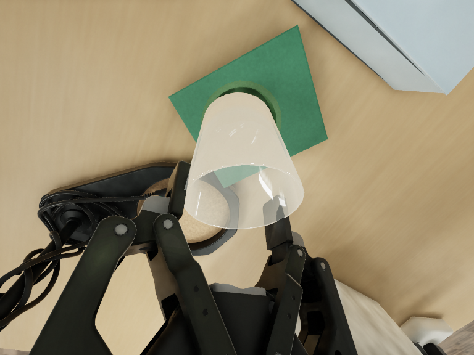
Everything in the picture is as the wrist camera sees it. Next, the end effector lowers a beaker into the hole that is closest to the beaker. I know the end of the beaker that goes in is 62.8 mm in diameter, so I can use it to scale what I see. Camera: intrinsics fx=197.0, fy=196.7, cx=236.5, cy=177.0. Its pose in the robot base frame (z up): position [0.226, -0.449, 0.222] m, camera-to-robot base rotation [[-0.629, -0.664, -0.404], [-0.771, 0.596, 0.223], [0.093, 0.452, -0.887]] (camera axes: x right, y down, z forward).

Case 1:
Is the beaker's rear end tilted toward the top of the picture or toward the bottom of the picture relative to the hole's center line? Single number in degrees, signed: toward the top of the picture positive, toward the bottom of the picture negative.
-24
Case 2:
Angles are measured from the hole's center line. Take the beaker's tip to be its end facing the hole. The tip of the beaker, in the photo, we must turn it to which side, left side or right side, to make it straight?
left
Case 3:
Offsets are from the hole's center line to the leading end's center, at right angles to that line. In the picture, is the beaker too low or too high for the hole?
It's too high in the picture.
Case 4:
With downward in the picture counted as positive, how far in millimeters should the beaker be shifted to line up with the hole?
+2.7 mm
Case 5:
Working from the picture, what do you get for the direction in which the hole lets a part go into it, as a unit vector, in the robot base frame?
[0.00, 0.00, -1.00]
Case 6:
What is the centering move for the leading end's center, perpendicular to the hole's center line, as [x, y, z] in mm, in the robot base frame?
[-5.5, -2.5, 0.0]
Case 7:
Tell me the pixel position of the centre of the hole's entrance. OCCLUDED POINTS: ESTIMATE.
(242, 125)
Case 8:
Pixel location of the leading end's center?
(237, 125)
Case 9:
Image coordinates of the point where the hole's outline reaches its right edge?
(276, 124)
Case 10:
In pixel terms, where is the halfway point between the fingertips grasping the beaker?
(232, 179)
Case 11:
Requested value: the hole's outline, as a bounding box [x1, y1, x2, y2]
[206, 86, 276, 157]
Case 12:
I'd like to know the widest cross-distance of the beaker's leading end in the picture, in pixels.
69 px
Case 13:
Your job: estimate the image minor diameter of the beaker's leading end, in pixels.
58 px
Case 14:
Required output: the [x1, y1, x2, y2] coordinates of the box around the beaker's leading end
[203, 92, 271, 150]
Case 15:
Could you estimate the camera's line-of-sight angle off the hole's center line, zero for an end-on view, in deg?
14°
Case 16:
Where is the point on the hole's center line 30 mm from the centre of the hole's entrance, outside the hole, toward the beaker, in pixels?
(246, 133)
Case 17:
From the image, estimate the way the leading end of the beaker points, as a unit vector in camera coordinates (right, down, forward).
[-0.04, -0.77, 0.63]
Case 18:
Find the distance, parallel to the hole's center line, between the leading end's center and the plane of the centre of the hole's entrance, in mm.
Can't tell exactly when looking along the axis: roughly 6 to 26 mm. A side view would settle it.
